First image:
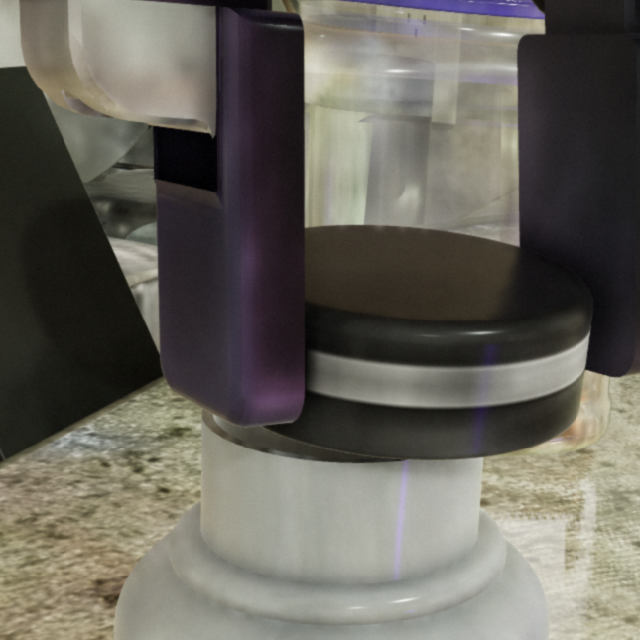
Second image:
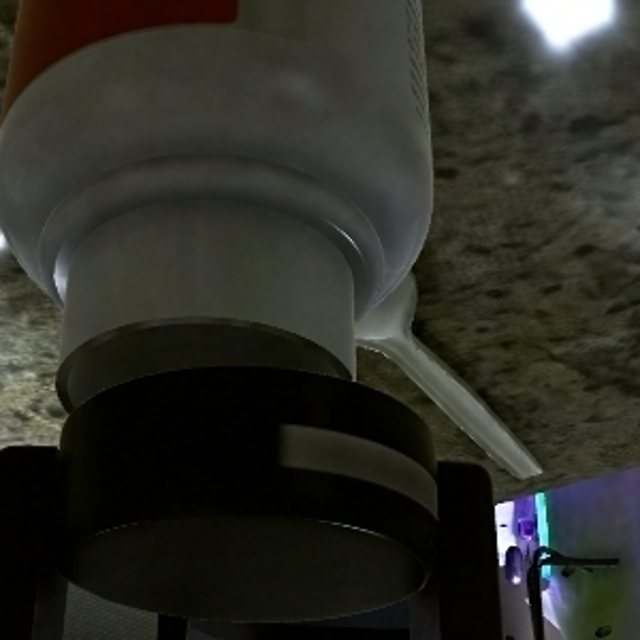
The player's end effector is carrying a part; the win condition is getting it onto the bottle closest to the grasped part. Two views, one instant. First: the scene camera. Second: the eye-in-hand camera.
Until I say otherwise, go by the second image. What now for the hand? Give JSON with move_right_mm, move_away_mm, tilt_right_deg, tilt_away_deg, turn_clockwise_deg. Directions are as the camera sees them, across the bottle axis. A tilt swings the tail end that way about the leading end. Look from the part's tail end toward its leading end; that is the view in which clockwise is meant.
{"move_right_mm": -4.6, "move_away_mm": -4.5, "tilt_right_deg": 0, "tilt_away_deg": -3, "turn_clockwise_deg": 0}
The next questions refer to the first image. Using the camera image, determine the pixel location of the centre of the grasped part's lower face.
(403, 391)
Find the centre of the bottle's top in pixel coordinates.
(346, 413)
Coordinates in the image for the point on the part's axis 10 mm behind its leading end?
(410, 306)
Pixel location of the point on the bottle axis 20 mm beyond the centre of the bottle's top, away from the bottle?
(352, 240)
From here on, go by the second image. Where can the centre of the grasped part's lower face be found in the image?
(248, 447)
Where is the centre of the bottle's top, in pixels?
(206, 397)
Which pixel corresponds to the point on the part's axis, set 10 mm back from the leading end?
(245, 535)
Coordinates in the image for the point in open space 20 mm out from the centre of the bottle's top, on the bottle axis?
(198, 577)
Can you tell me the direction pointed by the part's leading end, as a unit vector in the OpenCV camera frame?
[0.02, -0.90, 0.43]
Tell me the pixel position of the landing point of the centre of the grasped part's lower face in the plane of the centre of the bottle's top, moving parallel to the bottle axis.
(249, 418)
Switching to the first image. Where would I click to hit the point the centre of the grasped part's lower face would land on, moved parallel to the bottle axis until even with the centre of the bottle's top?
(401, 420)
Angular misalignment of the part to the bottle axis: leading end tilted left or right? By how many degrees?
left, 1°
